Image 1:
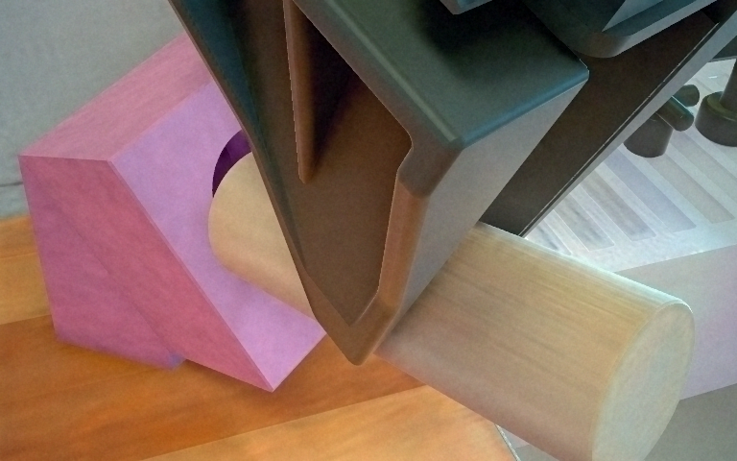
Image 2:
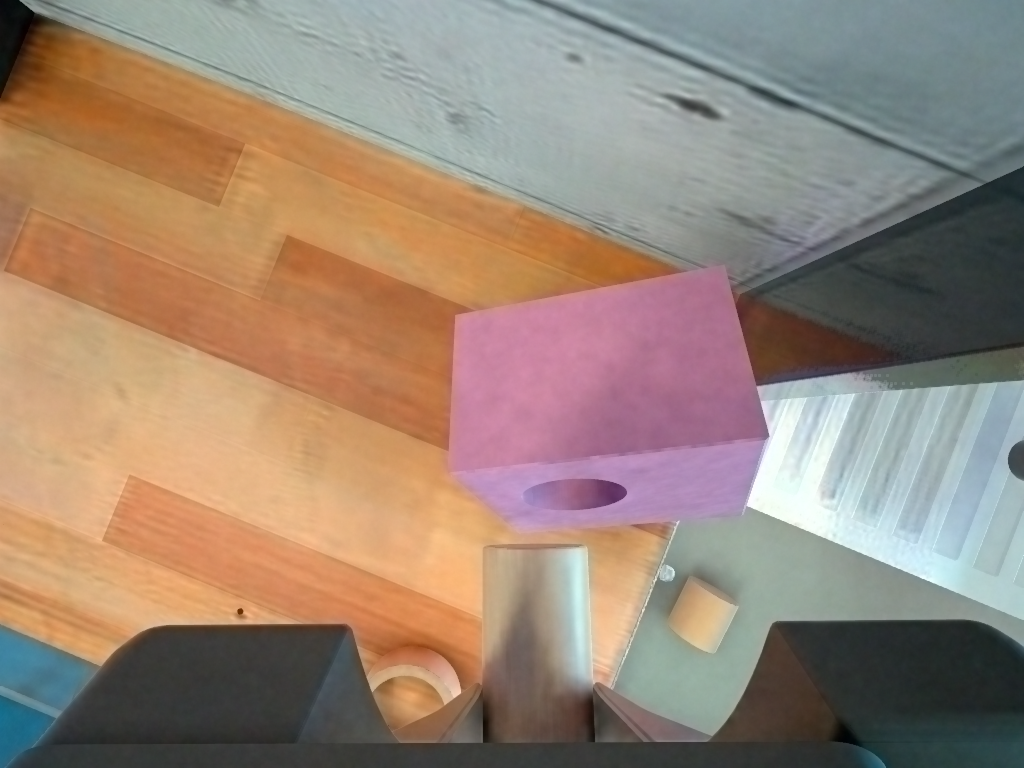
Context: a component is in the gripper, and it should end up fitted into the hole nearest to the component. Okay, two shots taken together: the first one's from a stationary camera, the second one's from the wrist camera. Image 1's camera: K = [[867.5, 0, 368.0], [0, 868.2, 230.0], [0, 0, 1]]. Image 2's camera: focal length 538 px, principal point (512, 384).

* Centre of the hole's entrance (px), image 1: (269, 187)
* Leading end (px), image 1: (263, 211)
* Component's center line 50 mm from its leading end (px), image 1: (443, 297)
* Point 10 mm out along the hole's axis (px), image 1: (295, 189)
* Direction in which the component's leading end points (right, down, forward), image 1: [-0.70, -0.31, 0.65]
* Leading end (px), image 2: (534, 545)
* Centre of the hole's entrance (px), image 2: (573, 495)
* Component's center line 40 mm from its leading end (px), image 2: (537, 706)
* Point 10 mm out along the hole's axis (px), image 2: (576, 530)
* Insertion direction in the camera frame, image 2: [-0.01, -0.88, 0.48]
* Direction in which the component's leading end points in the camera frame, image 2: [-0.01, -0.97, 0.25]
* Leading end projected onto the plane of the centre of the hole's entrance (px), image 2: (533, 496)
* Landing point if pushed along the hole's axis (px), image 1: (228, 206)

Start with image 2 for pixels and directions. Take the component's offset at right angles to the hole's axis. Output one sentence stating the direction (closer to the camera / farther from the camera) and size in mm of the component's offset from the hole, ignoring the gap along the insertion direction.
The component is 1.0 mm closer to the camera.

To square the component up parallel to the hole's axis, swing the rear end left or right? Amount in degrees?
Right, 1°

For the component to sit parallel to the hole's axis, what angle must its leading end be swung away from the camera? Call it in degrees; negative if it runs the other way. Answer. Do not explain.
14

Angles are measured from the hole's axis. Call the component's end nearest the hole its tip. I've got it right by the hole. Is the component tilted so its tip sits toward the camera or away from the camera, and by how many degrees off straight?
Tip toward the camera, 14°

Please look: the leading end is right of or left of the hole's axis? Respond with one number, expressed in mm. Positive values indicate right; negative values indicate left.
-11.8

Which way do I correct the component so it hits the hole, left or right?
right

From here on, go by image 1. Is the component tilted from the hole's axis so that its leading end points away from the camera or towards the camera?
Towards

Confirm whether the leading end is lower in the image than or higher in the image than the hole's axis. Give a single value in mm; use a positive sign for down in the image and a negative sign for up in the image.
5.3

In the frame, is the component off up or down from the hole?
down
